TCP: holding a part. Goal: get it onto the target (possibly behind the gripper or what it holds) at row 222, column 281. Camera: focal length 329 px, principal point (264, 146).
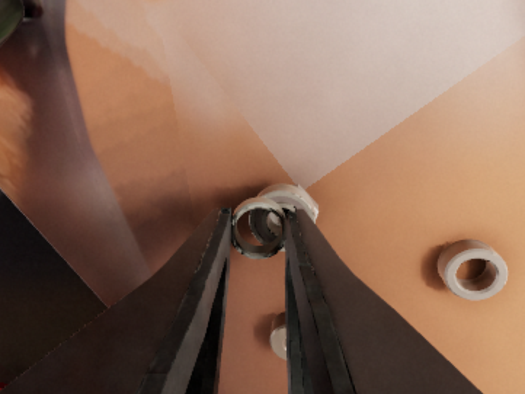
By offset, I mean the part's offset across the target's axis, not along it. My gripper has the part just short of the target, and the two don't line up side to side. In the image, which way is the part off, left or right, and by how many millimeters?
Left, 7.0 mm
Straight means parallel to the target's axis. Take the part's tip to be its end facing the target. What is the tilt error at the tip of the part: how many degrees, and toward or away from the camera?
9° away from the camera
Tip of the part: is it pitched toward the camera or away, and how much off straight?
Away, 9°
